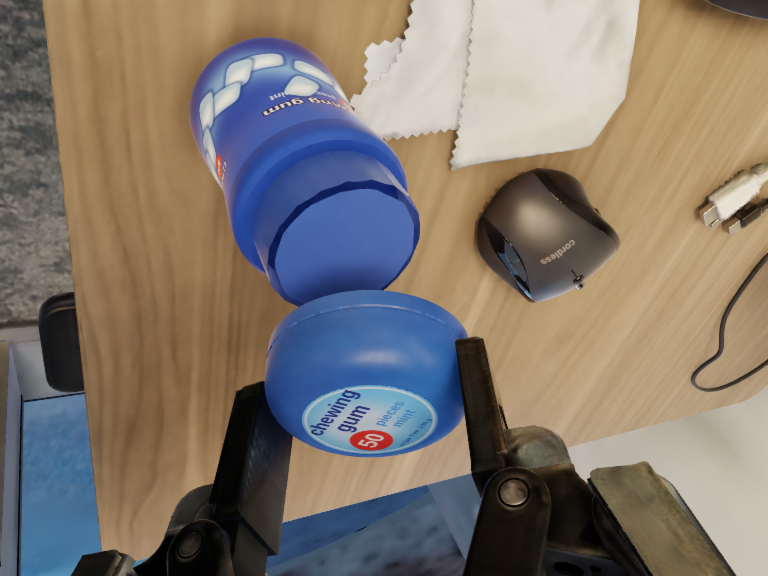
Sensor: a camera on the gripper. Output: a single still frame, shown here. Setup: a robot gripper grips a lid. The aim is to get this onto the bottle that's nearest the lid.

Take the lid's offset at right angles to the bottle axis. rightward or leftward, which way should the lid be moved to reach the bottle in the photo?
rightward
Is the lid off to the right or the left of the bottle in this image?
The left
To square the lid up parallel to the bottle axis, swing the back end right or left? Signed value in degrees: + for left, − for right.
-22
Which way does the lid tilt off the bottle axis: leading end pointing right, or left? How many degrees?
Right, 22°
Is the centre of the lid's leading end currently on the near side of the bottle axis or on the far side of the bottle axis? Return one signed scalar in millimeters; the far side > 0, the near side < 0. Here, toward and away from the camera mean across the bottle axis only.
12
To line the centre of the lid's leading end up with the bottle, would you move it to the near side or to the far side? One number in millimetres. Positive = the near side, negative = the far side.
12
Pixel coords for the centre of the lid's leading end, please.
(370, 354)
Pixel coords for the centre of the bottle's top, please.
(347, 253)
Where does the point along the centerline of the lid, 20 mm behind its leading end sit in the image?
(370, 419)
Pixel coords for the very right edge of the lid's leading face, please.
(469, 333)
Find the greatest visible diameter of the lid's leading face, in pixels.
201 px
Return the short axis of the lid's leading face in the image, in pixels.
121 px
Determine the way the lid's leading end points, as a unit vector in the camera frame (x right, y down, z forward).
[-0.01, -0.73, 0.68]
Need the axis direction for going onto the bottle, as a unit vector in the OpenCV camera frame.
[-0.39, -0.64, 0.66]
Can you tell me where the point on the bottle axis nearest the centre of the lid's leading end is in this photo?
(383, 315)
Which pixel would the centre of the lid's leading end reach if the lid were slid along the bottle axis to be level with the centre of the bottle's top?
(337, 290)
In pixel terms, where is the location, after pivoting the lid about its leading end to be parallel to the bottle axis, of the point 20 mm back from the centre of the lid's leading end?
(400, 411)
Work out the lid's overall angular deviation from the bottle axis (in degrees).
22°
